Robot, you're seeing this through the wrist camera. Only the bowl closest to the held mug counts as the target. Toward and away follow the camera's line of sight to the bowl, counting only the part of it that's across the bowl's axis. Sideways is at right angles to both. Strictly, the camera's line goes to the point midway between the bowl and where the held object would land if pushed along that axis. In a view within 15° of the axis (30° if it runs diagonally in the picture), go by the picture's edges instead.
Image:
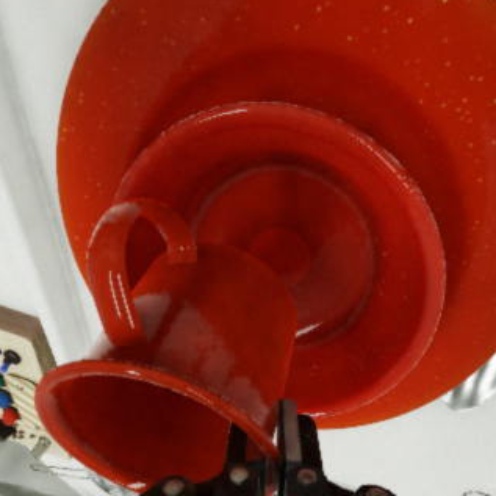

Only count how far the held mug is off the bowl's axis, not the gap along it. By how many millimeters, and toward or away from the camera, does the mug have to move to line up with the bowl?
9.6 mm toward the camera.

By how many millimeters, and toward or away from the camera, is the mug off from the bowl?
9.6 mm away from the camera.

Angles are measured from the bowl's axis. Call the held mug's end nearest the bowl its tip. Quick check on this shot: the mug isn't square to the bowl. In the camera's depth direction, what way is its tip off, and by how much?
Toward the camera, 3°

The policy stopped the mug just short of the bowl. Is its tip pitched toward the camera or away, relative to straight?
Its tip is pitched toward the camera.

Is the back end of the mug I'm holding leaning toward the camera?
No.

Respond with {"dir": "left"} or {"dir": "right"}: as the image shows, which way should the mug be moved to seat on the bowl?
{"dir": "right"}

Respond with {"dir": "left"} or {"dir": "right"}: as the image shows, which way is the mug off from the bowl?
{"dir": "left"}

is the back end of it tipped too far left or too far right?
right

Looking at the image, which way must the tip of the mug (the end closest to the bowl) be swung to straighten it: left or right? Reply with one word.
right
